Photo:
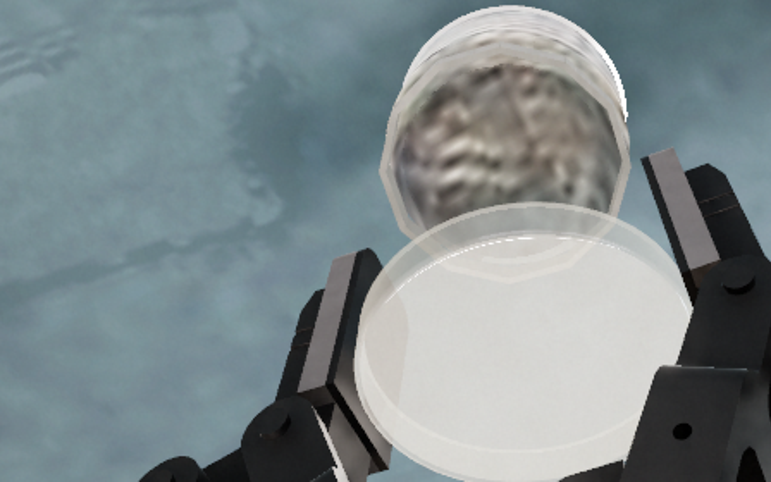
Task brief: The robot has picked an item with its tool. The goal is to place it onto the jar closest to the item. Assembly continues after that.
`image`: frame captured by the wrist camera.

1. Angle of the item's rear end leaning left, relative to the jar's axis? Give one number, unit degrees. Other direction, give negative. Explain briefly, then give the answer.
Leading end at (528, 338)
10 mm back along its center line: (531, 381)
If it were straight, that would be at (526, 370)
The difference has a component of 6.4 px right
At about 6.04 px/mm, that's 6.4 / 6.04 = 1.1 mm
Its rear end leans asin(1.1 / 10) = 6° that way, so its leading end points left
=> -6

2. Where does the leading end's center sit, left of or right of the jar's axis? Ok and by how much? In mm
right, 7.7 mm

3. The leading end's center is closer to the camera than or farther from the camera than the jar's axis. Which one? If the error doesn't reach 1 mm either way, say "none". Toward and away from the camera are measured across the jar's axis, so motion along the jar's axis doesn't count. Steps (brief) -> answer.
Leading end at (528, 338), jar at (504, 169)
Gap along the axis ≈ 36.9 mm
Pushed straight on, it lands at (533, 246)
Its miss has a component of 74.0 px farther from the camera
Scale that way ≈ 4.42 px/mm
Offset = 74.0 / 4.42 = 16.7 mm
=> farther

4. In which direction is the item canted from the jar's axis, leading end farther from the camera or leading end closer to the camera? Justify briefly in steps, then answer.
If it were straight, the item would be seen about 31° from end-on
It's seen about 44° from end-on
Its rear end leans 44 - 31 = 13° farther from the camera, so its leading end points closer to the camera
=> closer

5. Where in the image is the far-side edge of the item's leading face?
(511, 453)

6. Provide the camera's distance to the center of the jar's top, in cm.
19.9 cm

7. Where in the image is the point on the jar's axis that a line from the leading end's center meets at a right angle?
(492, 246)
